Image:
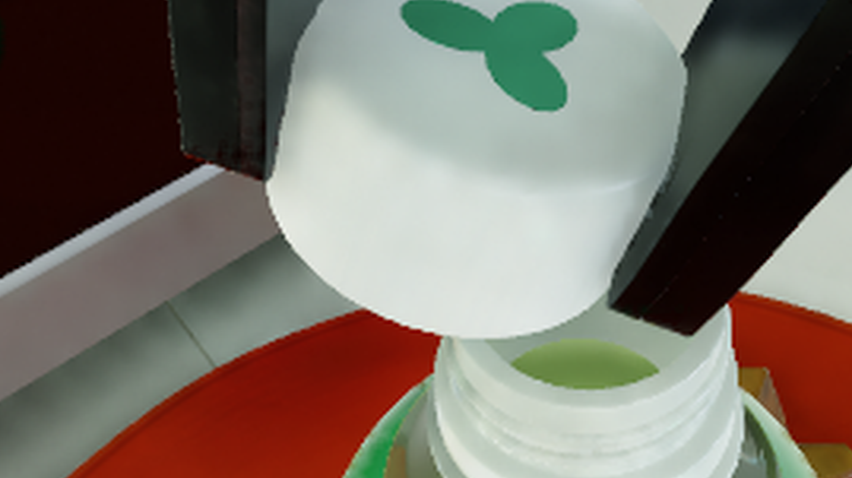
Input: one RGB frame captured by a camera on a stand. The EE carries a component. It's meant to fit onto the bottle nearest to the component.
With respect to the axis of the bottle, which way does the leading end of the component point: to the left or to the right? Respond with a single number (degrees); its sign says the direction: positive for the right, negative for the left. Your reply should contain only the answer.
-18

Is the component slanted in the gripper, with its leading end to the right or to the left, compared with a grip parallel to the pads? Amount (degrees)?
0°

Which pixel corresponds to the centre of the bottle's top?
[586, 293]

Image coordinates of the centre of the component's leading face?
[448, 196]

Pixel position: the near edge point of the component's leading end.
[445, 342]

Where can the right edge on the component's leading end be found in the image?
[622, 228]

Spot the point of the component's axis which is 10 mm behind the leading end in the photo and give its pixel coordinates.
[479, 106]

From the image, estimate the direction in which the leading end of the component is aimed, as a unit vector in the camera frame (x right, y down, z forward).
[-0.23, 0.61, 0.76]

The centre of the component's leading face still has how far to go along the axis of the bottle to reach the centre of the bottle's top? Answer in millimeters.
13.3 mm

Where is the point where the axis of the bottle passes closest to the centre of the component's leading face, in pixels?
[590, 189]

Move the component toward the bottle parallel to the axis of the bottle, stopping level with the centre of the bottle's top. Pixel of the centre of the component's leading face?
[459, 299]
